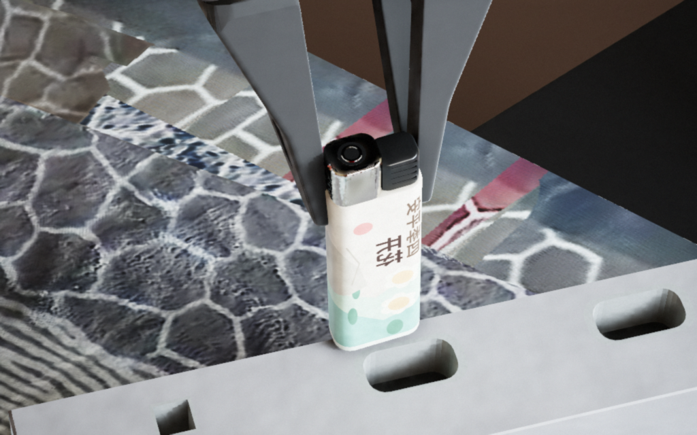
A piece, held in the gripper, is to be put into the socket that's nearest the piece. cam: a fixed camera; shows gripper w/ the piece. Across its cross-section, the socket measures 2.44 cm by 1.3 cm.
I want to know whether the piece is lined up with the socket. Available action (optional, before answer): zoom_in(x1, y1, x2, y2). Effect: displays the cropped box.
zoom_in(230, 70, 580, 420)
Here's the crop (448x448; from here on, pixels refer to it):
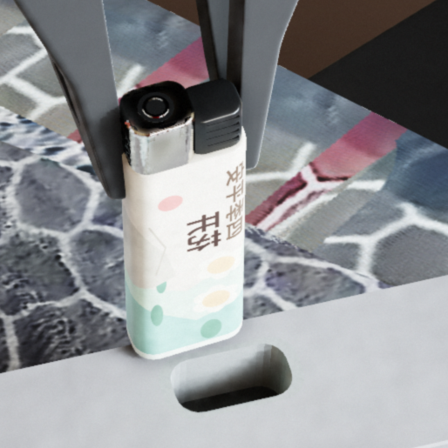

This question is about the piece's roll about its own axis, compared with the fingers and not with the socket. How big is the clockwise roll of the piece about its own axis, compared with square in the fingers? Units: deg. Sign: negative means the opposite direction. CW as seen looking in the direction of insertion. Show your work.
Across its leading end, its midline runs from x=130, y=342 to x=238, y=310
Square in the fingers, that would run from x=129, y=340 to x=239, y=313
So it's rolled about 3° anticlockwise
So: -3

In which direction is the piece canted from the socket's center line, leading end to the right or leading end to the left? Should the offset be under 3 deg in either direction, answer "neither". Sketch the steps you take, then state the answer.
Leading end at x=184, y=326
50 mm back along its center line: x=183, y=191
If it were straight, that would be at x=193, y=179
The difference has a component of 8.8 px to the left
At about 5.23 px/mm, that's 8.8 / 5.23 = 1.7 mm
Its rear end leans asin(1.7 / 50) = 2° that way, so its leading end points to the right
So: neither

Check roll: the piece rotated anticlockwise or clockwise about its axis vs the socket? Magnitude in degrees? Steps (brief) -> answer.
Across its leading end, its midline runs from x=130, y=342 to x=238, y=310
Matched to the socket, that would run from x=129, y=340 to x=239, y=313
So it's rolled about 3° anticlockwise
So: 3 deg anticlockwise

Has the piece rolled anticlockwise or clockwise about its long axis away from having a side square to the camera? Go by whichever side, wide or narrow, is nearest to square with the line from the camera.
Anticlockwise

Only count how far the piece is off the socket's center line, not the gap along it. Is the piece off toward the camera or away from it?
away

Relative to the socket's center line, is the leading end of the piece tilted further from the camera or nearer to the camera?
Further

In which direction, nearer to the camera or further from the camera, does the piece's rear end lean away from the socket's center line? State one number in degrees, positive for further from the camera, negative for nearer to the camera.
-3

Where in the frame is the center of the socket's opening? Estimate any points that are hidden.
x=231, y=377

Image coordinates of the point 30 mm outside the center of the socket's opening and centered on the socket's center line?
x=238, y=293

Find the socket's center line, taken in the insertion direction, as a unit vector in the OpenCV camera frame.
[-0.02, 0.60, 0.80]

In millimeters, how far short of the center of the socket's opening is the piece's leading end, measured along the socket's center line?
1.9 mm

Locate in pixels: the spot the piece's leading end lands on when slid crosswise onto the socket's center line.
x=231, y=372

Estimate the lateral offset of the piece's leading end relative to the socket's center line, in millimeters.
14.6
